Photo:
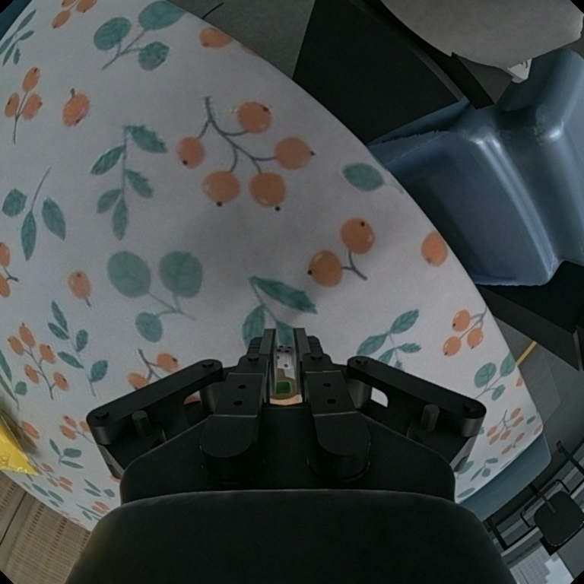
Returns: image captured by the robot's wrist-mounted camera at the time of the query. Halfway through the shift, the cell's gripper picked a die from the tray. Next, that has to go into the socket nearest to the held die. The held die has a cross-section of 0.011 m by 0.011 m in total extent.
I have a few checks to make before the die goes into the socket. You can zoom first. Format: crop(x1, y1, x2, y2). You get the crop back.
crop(230, 320, 330, 420)
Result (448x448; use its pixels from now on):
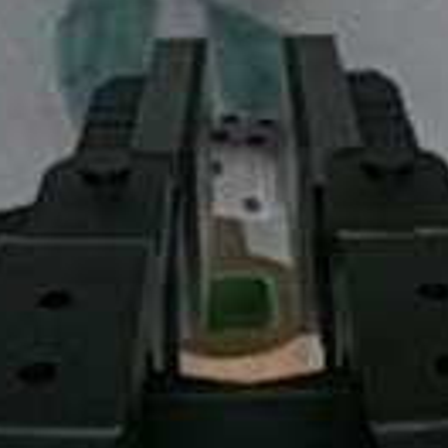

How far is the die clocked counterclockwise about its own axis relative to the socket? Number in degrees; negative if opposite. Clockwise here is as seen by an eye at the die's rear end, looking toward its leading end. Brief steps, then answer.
Across its leading end, its midline runs from (207, 196) to (284, 206)
Matched to the socket, that would run from (206, 204) to (285, 199)
So it's rolled about 20° clockwise
Final answer: -20

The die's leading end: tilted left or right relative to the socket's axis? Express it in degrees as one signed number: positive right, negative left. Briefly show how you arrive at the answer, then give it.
Leading end at (245, 201)
10 mm back along its center line: (243, 135)
If it were straight, that would be at (244, 136)
The difference has a component of 0.5 px left
At about 7.76 px/mm, that's 0.5 / 7.76 = 0.1 mm
Its rear end leans asin(0.1 / 10) = 1° that way, so its leading end points right
Final answer: 1

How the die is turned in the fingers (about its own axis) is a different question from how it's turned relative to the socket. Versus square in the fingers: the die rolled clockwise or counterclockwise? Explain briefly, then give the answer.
Across its leading end, its midline runs from (207, 196) to (284, 206)
Square in the fingers, that would run from (206, 202) to (285, 200)
So it's rolled about 16° clockwise
Final answer: Clockwise

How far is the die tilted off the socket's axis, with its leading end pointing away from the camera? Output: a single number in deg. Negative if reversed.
-2

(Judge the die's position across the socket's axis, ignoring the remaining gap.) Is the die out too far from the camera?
Yes

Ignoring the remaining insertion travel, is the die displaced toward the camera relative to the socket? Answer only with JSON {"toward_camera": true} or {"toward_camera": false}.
{"toward_camera": false}

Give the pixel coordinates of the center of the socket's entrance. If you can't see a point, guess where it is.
(228, 302)

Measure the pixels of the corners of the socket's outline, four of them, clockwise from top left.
(184, 279), (266, 275), (274, 326), (187, 331)

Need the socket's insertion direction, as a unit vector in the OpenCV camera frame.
[0.01, 0.95, 0.31]

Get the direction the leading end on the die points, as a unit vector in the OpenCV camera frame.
[0.02, 0.96, 0.29]

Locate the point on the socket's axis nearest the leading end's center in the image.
(225, 211)
